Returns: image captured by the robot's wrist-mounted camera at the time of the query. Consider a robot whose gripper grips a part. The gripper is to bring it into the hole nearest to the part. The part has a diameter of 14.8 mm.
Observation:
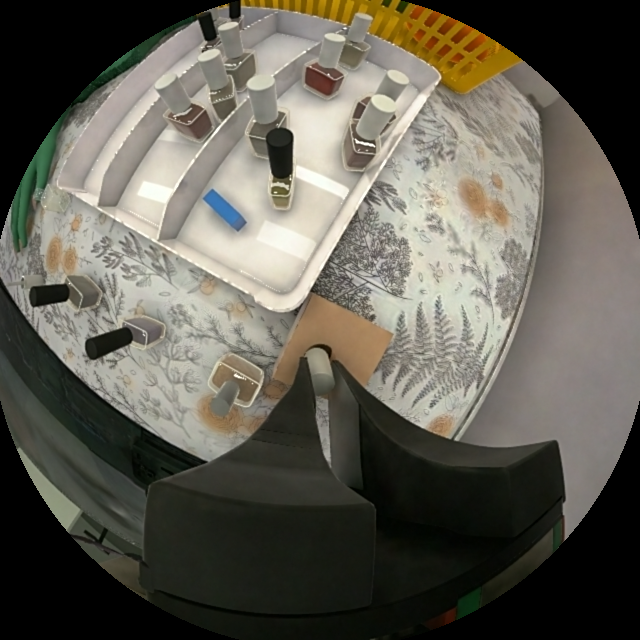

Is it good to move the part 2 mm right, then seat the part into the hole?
No. Swing the part's tail end 4° right and 8° towards the camera, pivoting on its leading end. Then make that move, and push it straight in.
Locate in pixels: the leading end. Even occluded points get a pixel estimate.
(315, 358)
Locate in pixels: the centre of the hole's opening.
(319, 359)
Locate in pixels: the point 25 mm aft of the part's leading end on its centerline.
(319, 381)
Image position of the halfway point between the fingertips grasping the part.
(319, 355)
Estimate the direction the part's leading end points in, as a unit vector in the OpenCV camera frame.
[-0.09, -0.31, 0.94]
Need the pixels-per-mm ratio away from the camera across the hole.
1.5
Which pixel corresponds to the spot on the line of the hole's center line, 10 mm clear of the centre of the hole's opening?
(321, 365)
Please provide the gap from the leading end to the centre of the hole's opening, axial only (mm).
1 mm
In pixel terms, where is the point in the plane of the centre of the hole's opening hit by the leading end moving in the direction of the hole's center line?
(315, 358)
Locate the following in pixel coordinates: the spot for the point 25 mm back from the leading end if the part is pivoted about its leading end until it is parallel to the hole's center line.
(321, 375)
